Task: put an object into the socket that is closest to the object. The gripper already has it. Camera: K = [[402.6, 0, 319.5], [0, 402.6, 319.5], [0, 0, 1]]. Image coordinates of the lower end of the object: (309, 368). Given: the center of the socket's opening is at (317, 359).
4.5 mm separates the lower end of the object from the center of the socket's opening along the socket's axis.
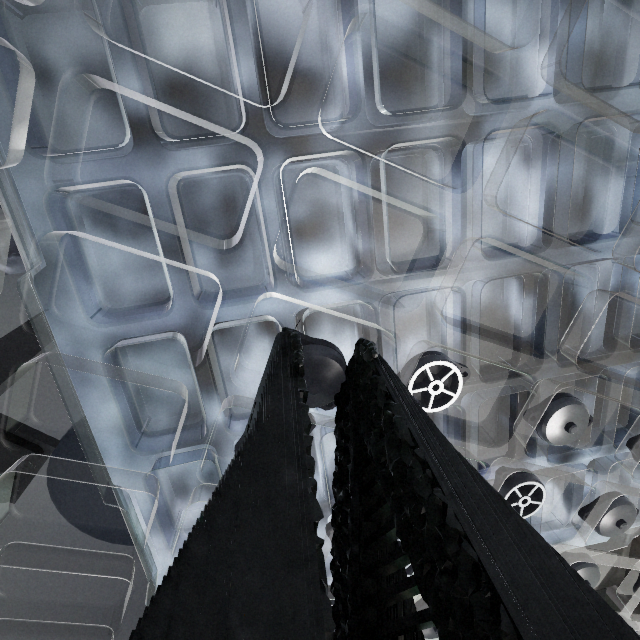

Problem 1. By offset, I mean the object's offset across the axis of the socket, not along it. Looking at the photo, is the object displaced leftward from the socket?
Yes
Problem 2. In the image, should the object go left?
No
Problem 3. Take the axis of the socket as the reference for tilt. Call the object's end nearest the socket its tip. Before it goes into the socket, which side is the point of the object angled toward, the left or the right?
It's angled toward the right.
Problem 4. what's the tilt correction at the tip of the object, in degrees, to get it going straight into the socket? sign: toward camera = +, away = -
-8.8°
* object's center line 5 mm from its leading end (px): (312, 380)
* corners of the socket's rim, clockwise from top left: (258, 291), (403, 336), (368, 416), (228, 383)
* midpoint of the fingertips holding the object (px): (319, 351)
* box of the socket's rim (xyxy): [228, 291, 403, 416]
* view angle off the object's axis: 36.8°
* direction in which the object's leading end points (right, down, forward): [-0.14, -0.49, 0.86]
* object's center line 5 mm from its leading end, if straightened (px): (312, 377)
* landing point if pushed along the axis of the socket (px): (307, 361)
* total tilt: 10.0°
